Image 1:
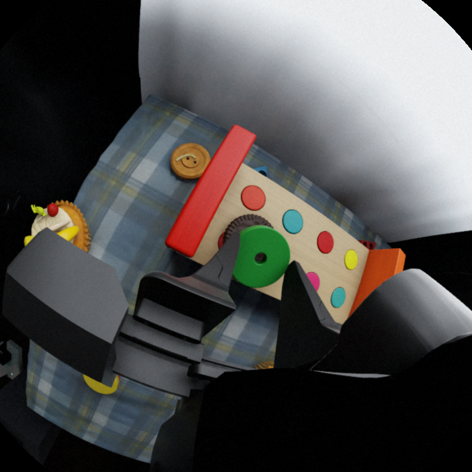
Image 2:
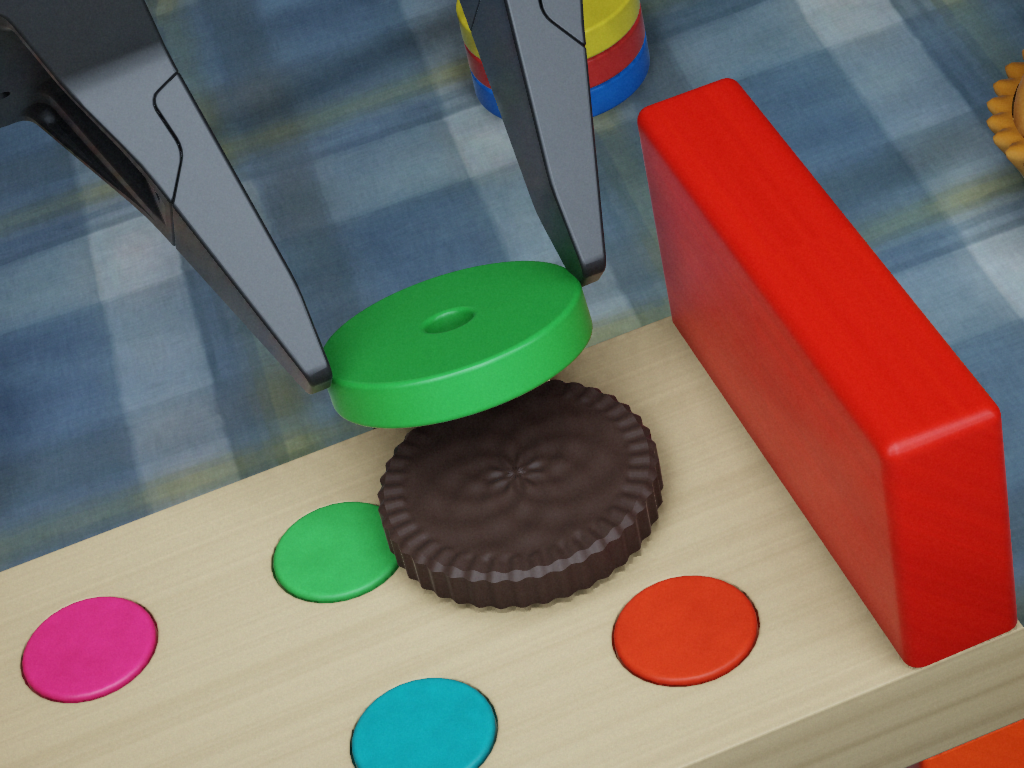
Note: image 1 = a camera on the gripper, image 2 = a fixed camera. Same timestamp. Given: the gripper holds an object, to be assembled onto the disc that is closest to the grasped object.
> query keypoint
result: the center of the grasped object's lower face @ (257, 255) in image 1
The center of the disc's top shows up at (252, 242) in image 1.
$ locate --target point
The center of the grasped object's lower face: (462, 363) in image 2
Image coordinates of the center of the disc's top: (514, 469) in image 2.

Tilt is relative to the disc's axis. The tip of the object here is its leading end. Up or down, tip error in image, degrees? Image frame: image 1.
Up 16.3°
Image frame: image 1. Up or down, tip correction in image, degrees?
Down 16.3°
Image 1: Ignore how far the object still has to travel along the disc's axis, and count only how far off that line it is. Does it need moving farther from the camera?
Yes.
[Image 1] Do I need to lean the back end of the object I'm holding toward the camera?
No.
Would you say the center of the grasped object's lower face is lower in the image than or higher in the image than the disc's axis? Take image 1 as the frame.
lower
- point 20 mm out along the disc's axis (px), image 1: (263, 241)
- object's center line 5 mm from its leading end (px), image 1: (259, 257)
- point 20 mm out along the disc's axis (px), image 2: (491, 376)
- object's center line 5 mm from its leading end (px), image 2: (453, 335)
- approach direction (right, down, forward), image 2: [0.18, 0.74, 0.65]
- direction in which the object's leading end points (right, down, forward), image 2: [0.28, 0.88, 0.38]
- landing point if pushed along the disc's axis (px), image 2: (481, 436)
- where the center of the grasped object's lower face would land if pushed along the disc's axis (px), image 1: (249, 255)
